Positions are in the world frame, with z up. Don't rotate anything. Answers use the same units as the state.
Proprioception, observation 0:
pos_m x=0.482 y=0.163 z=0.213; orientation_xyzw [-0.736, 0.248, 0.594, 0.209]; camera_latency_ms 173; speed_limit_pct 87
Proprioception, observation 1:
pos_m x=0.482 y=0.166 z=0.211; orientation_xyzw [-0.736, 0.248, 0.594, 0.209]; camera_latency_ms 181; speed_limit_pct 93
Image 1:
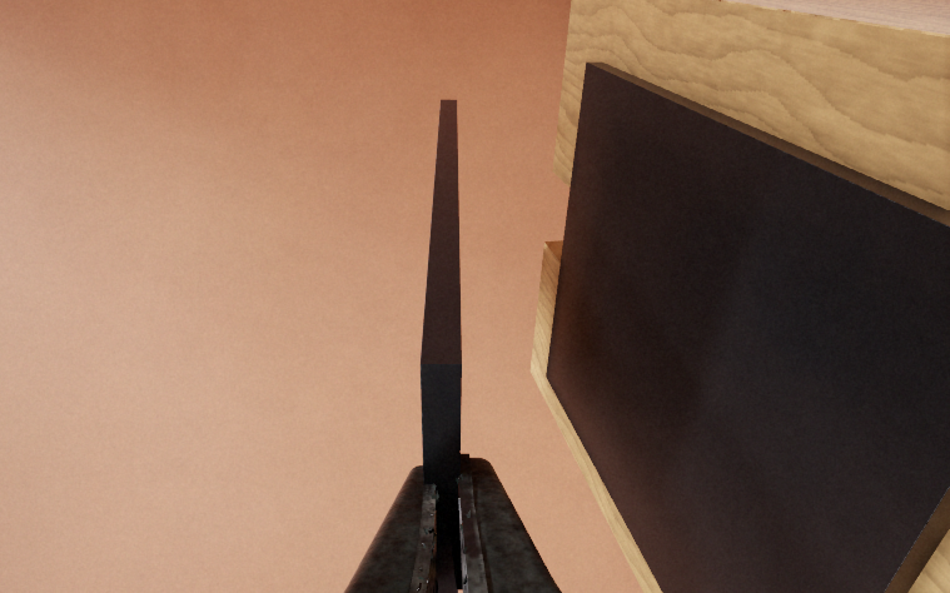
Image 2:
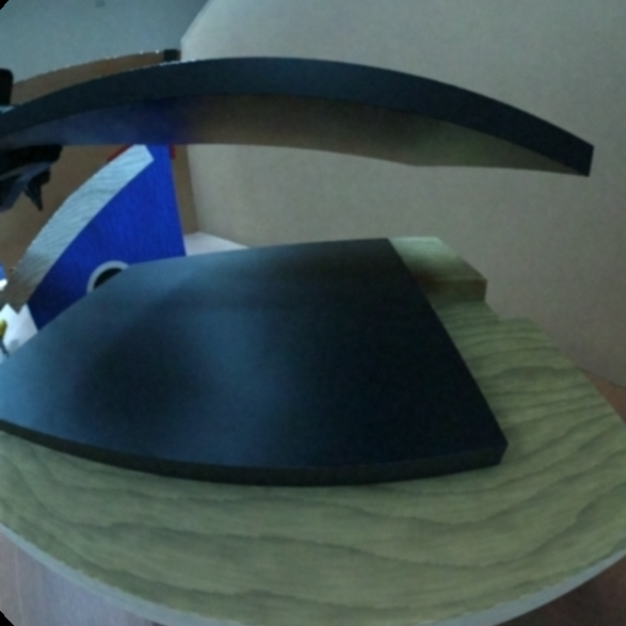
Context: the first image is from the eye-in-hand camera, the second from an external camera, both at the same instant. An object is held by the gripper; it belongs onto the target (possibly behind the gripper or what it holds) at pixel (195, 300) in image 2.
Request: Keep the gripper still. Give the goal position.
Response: x=0.482 y=0.166 z=0.211
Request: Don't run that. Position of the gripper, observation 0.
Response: x=0.482 y=0.163 z=0.213
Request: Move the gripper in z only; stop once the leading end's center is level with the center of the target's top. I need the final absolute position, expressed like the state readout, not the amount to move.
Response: x=0.482 y=0.166 z=0.165
